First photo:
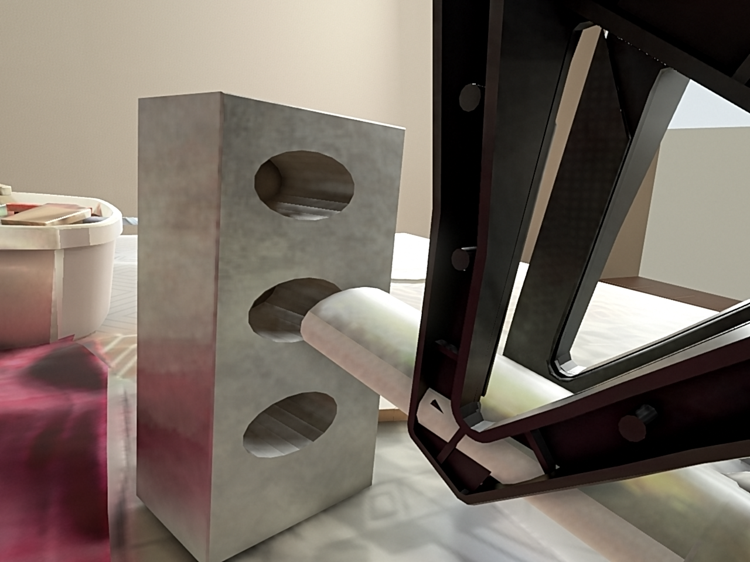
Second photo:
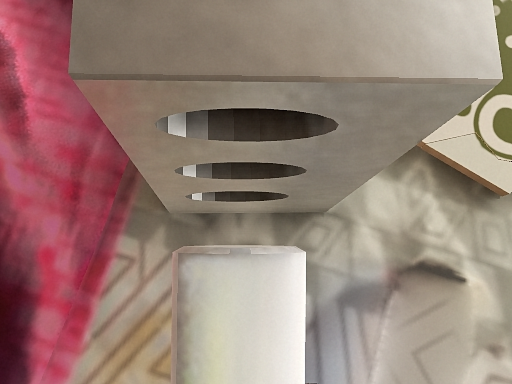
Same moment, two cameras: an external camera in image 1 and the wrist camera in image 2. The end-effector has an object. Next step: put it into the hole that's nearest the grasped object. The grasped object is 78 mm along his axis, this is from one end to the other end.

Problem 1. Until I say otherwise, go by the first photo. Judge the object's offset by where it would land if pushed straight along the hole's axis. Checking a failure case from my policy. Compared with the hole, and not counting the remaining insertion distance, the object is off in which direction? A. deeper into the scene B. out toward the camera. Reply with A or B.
B
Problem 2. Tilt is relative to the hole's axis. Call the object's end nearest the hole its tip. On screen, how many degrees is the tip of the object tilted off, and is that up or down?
10°, up
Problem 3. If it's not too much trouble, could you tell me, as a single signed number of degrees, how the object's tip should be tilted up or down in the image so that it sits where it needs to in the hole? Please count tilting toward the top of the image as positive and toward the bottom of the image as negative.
-10°
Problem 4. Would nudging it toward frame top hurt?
Yes
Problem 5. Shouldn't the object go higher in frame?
No
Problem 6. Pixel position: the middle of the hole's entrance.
(300, 309)
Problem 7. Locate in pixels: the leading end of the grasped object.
(347, 315)
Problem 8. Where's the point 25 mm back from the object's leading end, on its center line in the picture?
(445, 376)
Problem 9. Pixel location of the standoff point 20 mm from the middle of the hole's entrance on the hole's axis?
(366, 333)
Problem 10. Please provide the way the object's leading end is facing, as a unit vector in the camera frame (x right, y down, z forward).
[-0.68, -0.36, 0.63]
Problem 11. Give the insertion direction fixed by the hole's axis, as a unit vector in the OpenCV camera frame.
[-0.72, -0.19, 0.66]
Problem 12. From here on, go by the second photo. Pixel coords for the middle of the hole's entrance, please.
(241, 171)
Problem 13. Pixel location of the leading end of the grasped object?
(240, 245)
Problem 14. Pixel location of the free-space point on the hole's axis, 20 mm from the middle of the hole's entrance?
(242, 272)
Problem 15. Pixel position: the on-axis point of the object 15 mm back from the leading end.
(239, 324)
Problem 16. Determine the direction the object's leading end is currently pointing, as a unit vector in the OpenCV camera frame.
[0.01, -1.00, 0.02]
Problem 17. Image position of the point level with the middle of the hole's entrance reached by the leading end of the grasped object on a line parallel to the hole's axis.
(239, 168)
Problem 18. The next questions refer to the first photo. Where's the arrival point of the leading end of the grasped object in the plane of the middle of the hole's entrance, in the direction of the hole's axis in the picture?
(299, 299)
